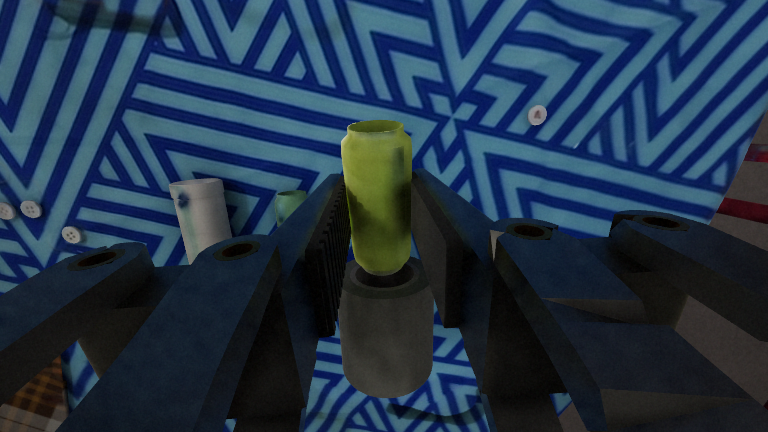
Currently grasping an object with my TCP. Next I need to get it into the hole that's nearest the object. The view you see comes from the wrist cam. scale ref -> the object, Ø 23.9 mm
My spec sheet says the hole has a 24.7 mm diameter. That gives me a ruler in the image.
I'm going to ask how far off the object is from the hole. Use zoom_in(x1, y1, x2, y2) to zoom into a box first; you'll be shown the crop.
zoom_in(240, 80, 520, 360)
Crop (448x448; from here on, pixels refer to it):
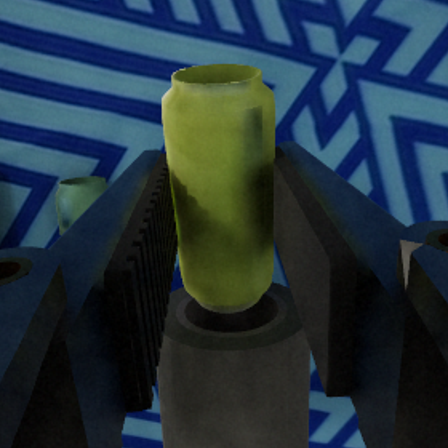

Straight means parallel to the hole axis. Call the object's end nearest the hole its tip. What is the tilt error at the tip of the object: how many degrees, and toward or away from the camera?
15° away from the camera

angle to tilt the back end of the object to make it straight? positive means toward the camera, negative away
-15°

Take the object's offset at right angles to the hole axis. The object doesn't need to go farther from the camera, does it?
No, it doesn't.

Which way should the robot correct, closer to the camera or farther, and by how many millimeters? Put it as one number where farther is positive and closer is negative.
-2.5 mm

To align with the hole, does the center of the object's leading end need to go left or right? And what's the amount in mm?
0.7 mm right

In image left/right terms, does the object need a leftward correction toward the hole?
No

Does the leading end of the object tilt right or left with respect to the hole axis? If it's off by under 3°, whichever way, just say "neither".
neither
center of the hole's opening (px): (231, 308)
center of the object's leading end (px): (228, 289)
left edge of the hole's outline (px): (184, 309)
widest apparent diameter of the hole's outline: 94 px
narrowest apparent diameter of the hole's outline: 44 px
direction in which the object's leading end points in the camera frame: [0.04, 0.86, 0.51]
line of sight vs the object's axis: 50°
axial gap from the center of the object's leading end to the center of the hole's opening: 4.3 mm
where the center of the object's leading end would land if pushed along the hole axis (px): (228, 303)
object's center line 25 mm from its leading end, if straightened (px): (225, 197)
